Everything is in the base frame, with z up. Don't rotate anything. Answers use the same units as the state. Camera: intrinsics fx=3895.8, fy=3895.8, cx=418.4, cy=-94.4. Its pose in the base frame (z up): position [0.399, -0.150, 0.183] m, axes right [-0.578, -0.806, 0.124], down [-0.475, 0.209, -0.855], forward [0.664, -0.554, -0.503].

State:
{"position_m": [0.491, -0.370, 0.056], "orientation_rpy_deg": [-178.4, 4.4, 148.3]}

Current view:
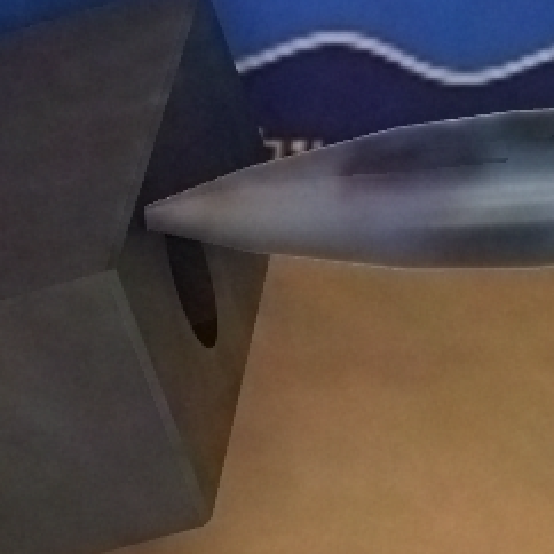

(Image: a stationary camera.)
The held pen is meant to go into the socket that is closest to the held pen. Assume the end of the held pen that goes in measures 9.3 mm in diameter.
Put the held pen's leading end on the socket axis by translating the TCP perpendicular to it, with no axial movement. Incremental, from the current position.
[0.003, -0.006, -0.008]
